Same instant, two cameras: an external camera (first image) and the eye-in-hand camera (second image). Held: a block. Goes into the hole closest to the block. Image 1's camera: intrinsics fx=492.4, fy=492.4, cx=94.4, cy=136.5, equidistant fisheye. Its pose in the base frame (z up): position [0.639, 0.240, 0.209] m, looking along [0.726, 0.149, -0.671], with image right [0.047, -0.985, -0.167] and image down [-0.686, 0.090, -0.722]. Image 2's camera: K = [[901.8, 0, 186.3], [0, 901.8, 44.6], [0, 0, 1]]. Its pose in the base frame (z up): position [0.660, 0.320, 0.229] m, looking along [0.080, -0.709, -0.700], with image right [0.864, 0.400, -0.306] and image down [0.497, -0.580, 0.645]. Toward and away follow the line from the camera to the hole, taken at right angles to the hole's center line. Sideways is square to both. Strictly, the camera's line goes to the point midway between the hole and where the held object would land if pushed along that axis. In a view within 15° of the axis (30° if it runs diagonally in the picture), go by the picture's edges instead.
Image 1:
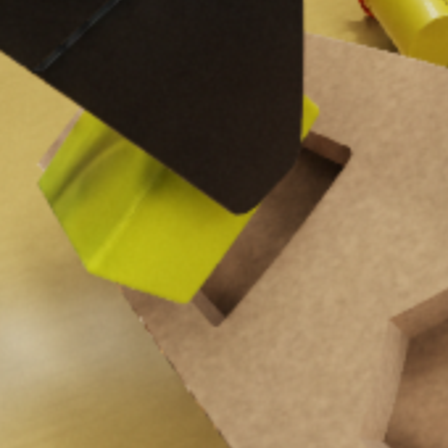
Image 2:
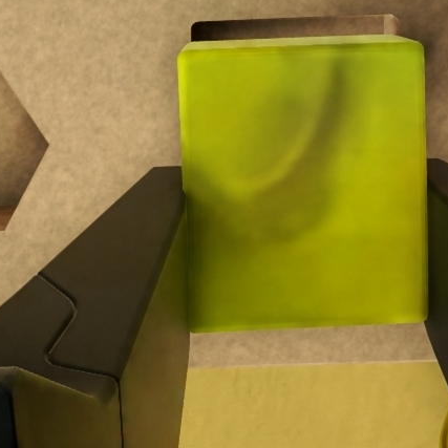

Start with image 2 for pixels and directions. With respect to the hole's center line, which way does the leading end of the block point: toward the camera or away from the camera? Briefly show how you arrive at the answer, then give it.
If it were straight, the block would be seen about 18° from end-on
It's seen about 14° from end-on
Its rear end leans 18 - 14 = 4° toward the camera, so its leading end points away from the camera
Answer: away

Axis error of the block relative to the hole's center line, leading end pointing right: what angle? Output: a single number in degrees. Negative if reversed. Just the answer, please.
-2
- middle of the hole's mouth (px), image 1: [235, 201]
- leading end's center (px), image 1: [206, 175]
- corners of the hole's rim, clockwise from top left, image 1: [245, 100], [355, 150], [216, 331], [138, 239]
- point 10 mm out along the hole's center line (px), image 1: [199, 172]
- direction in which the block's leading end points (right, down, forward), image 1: [0.77, 0.47, 0.43]
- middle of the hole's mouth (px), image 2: [296, 136]
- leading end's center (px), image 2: [291, 160]
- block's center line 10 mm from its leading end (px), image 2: [301, 179]
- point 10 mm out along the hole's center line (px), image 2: [305, 157]
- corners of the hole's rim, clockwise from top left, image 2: [188, 21], [400, 13], [399, 246], [197, 252]
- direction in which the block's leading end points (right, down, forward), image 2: [0.00, -0.10, 1.00]
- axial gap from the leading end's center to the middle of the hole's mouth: 9.9 mm
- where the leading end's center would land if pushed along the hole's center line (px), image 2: [284, 139]
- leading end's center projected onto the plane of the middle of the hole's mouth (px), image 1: [242, 204]
